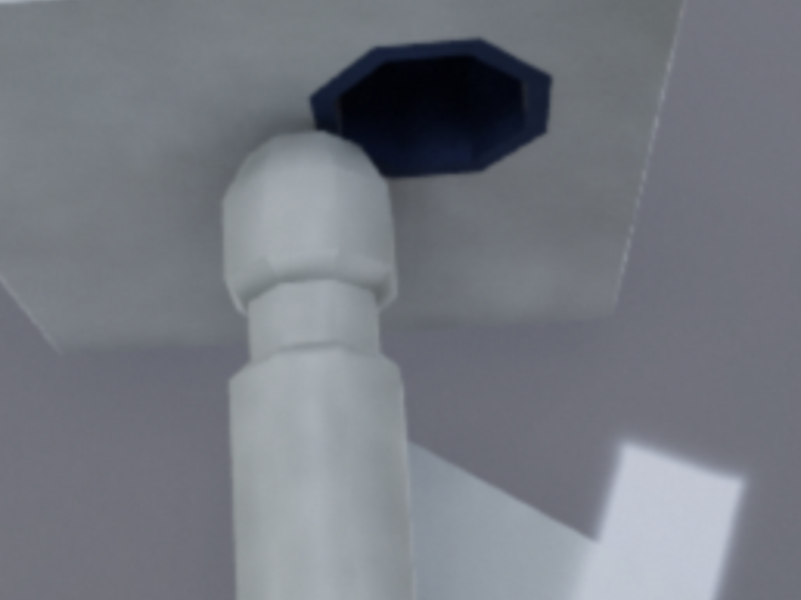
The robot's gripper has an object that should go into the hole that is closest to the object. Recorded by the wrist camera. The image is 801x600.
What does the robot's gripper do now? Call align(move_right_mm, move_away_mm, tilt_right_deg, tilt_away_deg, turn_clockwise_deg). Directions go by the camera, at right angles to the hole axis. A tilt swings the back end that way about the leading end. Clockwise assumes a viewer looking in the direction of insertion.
align(9.3, -2.4, -1, -1, 0)
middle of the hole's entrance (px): [431, 114]
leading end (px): [306, 159]
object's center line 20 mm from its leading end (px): [319, 416]
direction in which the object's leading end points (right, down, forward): [-0.05, -0.98, 0.19]
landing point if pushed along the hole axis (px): [305, 139]
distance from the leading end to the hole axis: 10 mm
